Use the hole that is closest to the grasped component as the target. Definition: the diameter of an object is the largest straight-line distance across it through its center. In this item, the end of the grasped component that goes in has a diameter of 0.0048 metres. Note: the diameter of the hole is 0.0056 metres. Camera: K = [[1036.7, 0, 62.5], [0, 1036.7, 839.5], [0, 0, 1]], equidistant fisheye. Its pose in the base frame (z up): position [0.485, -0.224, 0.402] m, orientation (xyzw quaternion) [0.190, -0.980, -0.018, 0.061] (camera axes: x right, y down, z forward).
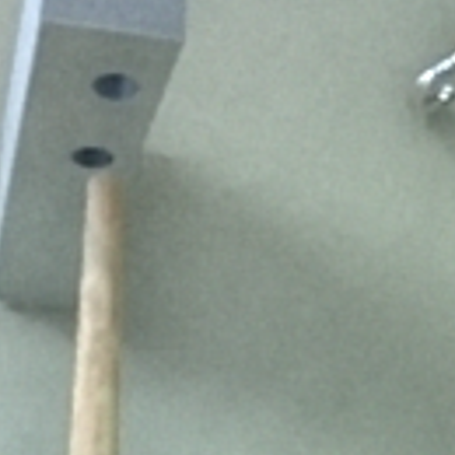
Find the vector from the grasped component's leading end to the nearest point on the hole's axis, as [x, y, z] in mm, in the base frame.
[1.5, 0.5, -2.3]
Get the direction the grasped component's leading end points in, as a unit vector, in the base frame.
[0.32, -0.94, -0.10]
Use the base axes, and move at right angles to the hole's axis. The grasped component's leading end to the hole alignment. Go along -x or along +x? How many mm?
+x, 1.5 mm
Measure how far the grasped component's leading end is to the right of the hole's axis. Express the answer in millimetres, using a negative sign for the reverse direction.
1.9
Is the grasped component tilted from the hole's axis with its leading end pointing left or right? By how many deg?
left, 0.7°
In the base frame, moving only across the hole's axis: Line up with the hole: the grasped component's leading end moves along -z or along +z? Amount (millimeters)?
-z, 2.3 mm
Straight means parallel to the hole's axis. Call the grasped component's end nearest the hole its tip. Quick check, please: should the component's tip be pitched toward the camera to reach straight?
Yes
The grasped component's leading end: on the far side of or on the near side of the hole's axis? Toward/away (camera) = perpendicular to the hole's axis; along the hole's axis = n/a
near side
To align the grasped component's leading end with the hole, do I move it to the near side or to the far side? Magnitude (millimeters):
far side, 2.1 mm
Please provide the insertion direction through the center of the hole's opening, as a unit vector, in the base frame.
[0.32, -0.95, 0.00]
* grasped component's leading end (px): (105,181)
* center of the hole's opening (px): (92,158)
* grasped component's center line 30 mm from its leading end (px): (98,374)
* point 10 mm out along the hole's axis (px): (88,218)
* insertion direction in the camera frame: [0.06, -1.00, -0.05]
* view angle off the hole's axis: 55.3°
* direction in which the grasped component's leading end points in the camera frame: [0.04, -1.00, 0.05]
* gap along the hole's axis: 5.3 mm
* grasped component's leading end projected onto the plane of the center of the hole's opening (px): (107,150)
